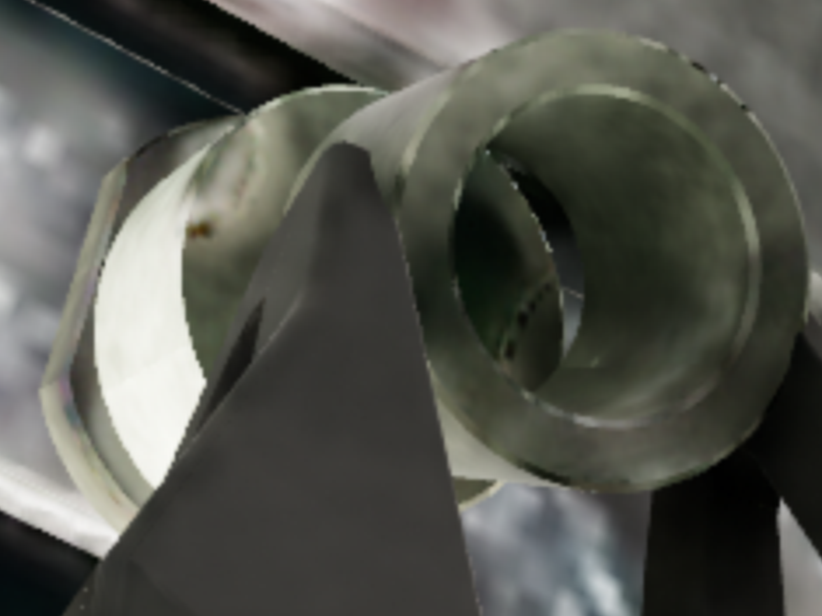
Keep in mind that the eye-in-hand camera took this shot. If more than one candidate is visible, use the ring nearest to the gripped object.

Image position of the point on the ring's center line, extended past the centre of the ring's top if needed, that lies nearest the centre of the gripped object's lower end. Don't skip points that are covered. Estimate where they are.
[414, 273]
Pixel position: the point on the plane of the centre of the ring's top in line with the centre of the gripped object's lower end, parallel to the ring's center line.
[420, 295]
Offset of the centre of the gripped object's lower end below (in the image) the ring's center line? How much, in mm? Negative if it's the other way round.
2
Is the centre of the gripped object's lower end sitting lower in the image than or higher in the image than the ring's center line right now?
lower
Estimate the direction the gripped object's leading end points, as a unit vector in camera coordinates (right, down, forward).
[-0.25, 0.27, 0.93]
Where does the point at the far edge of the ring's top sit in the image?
[536, 208]
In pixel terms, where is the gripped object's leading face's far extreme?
[612, 197]
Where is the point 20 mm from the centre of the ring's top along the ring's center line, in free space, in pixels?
[489, 232]
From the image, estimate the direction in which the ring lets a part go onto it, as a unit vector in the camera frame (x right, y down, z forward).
[-0.41, 0.45, 0.79]
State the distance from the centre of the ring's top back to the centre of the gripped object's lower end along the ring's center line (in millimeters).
7
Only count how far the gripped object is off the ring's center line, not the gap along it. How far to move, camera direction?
4 mm toward the camera.
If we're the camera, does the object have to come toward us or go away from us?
toward us
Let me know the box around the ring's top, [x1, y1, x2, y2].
[175, 84, 568, 524]
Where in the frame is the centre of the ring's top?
[379, 293]
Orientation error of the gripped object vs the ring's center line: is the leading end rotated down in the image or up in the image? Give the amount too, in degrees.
6.2° up
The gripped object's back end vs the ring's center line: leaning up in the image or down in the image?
down
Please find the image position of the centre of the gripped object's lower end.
[457, 276]
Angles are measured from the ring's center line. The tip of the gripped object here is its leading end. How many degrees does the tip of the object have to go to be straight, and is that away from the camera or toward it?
14.7°, toward the camera
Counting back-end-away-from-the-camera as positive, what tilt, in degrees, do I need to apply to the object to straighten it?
14.7 degrees
